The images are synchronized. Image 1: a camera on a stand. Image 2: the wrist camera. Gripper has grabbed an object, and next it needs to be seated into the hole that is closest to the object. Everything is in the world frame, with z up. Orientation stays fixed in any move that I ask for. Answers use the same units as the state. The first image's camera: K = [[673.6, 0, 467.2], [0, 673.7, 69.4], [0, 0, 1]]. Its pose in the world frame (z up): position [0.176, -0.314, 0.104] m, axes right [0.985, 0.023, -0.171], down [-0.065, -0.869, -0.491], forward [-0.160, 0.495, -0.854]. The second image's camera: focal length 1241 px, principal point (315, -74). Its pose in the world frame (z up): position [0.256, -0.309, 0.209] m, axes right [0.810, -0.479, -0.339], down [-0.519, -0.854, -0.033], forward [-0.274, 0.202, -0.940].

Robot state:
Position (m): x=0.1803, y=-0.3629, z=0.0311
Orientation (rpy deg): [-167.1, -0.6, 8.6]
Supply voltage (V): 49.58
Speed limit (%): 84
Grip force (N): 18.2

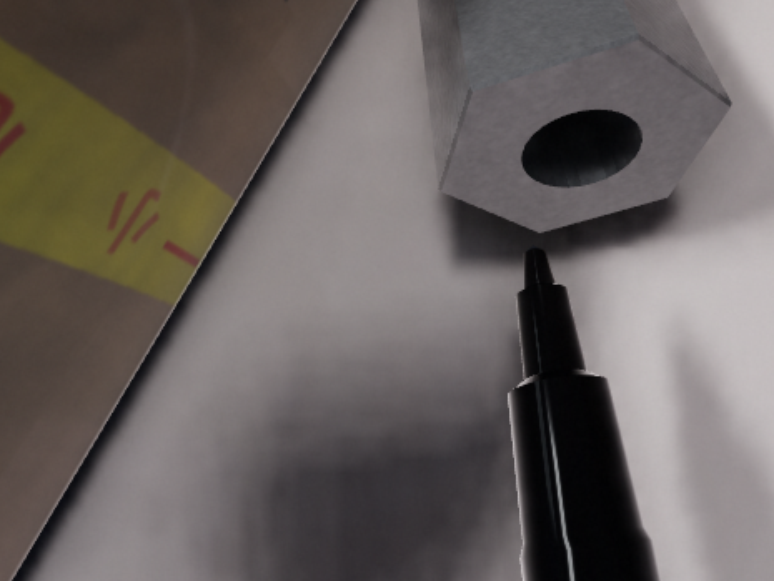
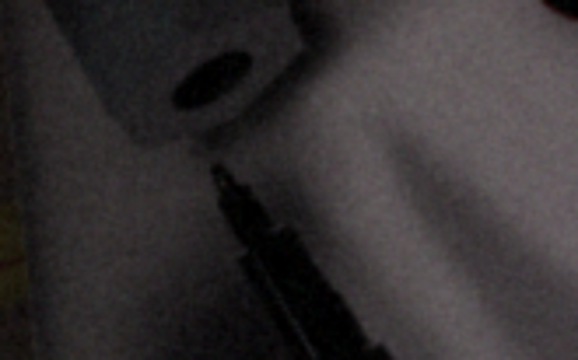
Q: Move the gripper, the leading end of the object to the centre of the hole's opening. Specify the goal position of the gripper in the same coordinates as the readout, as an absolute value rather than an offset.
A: x=0.1864, y=-0.3514, z=0.0301
